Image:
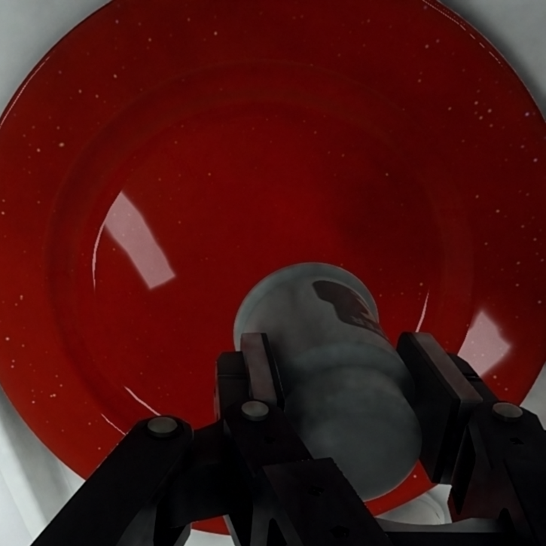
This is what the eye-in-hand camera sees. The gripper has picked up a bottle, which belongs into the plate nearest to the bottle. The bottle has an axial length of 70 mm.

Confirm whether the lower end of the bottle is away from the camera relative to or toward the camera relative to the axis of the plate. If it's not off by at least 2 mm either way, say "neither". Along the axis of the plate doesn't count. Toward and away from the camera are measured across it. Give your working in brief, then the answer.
Leading end at (304, 329), plate at (246, 298)
Gap along the axis ≈ 86.9 mm
Pushed straight in, it lands at (296, 256)
Its miss has a component of 40.6 px toward the camera
Scale that way ≈ 2.17 px/mm
Offset = 40.6 / 2.17 = 18.7 mm
Final answer: Toward

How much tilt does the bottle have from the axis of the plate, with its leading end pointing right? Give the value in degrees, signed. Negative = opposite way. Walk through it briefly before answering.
Leading end at (304, 329)
50 mm back along its center line: (338, 411)
If it were straight, that would be at (312, 404)
The difference has a component of 25.8 px right
At about 4.15 px/mm, that's 25.8 / 4.15 = 6.2 mm
Its rear end leans asin(6.2 / 50) = 7° that way, so its leading end points left
Final answer: -7

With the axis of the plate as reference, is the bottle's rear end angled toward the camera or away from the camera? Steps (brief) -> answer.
Leading end at (304, 329)
50 mm back along its center line: (338, 411)
If it were straight, that would be at (312, 404)
The difference has a component of 7.8 px away from the camera
At about 3.56 px/mm, that's 7.8 / 3.56 = 2.2 mm
Its rear end leans asin(2.2 / 50) = 3° that way, so its leading end points toward the camera
Final answer: Away
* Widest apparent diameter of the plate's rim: 421 px
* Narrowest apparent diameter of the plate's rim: 399 px
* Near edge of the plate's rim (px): (246, 68)
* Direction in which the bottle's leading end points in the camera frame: [0.03, -0.48, 0.88]
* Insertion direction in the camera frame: [0.16, -0.44, 0.88]
